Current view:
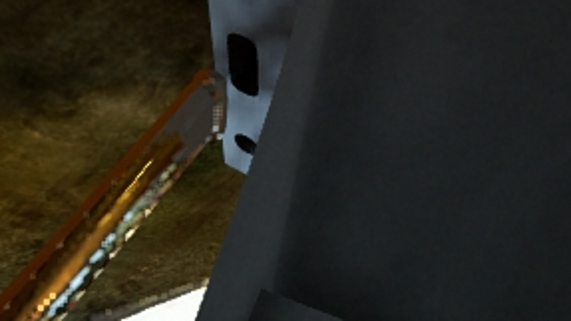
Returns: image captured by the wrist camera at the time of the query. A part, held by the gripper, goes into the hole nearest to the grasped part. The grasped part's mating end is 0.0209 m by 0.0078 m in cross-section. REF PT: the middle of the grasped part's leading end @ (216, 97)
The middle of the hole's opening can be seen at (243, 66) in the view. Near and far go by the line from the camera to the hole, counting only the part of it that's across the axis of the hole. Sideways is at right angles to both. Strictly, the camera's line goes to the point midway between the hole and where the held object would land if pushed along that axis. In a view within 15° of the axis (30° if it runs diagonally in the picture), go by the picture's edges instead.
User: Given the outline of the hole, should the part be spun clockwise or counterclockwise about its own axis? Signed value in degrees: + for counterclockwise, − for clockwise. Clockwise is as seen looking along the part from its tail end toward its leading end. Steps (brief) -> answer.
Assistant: Across its leading end, its midline runs from (203, 93) to (230, 102)
Matched to the hole, that would run from (203, 92) to (230, 103)
So it's rolled about 2° counterclockwise
=> -2
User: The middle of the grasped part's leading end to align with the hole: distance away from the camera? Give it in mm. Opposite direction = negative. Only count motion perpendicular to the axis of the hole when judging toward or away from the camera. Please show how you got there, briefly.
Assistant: Leading end at (216, 97), hole at (243, 66)
Gap along the axis ≈ 12.5 mm
Pushed straight in, it lands at (243, 66)
Its miss has a component of 0.6 px closer to the camera
Scale that way ≈ 2.13 px/mm
Offset = 0.6 / 2.13 = 0.3 mm
=> 0.3
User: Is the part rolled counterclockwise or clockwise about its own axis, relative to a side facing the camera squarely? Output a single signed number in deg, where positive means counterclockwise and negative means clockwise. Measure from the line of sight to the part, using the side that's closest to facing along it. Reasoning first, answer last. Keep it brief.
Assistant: Across its leading end, its midline runs from (203, 93) to (230, 102)
Square to the camera, that would run from (204, 88) to (228, 107)
So it's rolled about 30° counterclockwise
=> 30
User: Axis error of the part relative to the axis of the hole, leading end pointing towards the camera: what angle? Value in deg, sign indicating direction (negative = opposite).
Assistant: -14
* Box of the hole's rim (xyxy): [227, 32, 258, 96]
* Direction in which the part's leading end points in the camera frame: [0.43, -0.55, 0.72]
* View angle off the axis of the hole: 57 deg
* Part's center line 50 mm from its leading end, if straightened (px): (75, 261)
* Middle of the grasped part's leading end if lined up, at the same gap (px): (215, 97)
